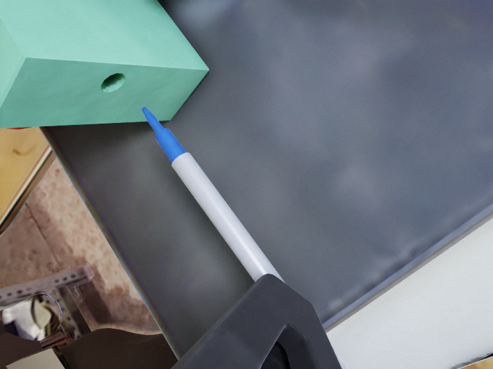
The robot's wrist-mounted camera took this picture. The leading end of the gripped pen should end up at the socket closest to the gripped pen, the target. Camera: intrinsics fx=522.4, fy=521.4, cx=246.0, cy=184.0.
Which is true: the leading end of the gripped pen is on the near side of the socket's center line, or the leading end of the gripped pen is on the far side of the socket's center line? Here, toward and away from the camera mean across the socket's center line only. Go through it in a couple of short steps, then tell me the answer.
Leading end at (143, 108), socket at (113, 82)
Gap along the axis ≈ 10.3 mm
Pushed straight in, it lands at (124, 80)
Its miss has a component of 3.7 px to the far side
Scale that way ≈ 2.07 px/mm
Offset = 3.7 / 2.07 = 1.8 mm
=> far side
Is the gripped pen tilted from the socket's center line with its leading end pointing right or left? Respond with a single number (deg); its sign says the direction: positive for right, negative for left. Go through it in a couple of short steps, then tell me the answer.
Leading end at (143, 108)
50 mm back along its center line: (253, 259)
If it were straight, that would be at (249, 262)
The difference has a component of 5.1 px right
At about 4.15 px/mm, that's 5.1 / 4.15 = 1.2 mm
Its rear end leans asin(1.2 / 50) = 1° that way, so its leading end points left
=> -1
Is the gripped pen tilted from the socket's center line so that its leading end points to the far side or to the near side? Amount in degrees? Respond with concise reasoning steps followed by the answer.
Leading end at (143, 108)
50 mm back along its center line: (253, 259)
If it were straight, that would be at (249, 262)
The difference has a component of 0.6 px to the far side
At about 0.62 px/mm, that's 0.6 / 0.62 = 1.0 mm
Its rear end leans asin(1.0 / 50) = 1° that way, so its leading end points to the near side
=> 1° to the near side
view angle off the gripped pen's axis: 62°
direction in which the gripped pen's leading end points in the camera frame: [-0.58, -0.77, 0.25]
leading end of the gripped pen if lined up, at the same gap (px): (132, 111)
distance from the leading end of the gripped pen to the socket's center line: 3.4 mm
